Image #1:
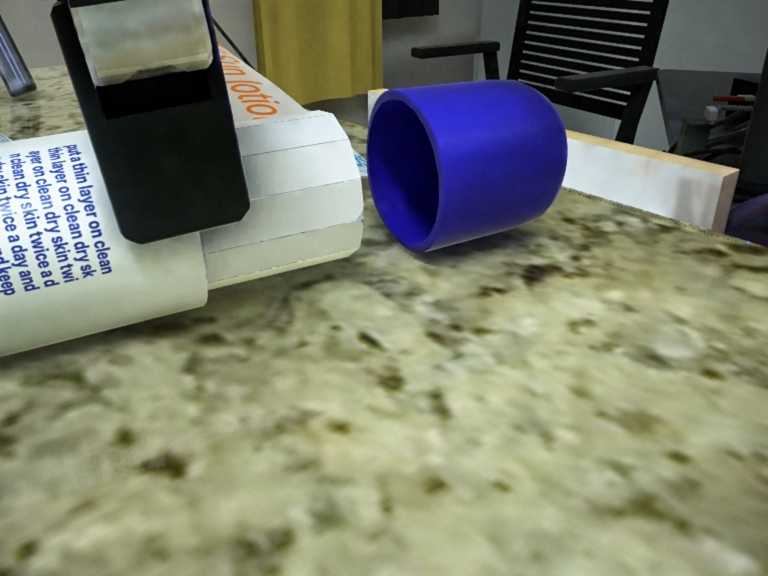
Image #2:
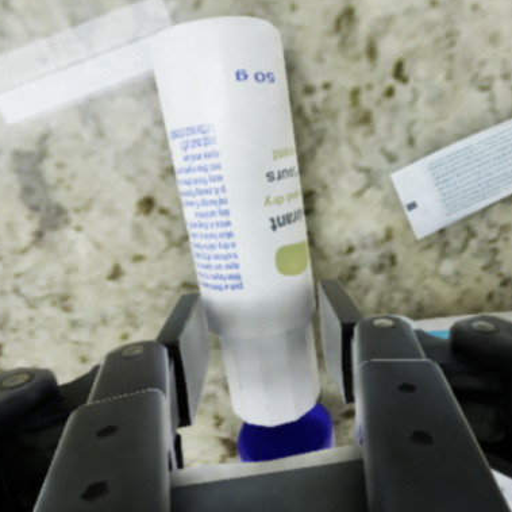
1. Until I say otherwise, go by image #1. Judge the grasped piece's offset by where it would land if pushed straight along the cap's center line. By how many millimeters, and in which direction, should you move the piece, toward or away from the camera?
1 mm away from the camera
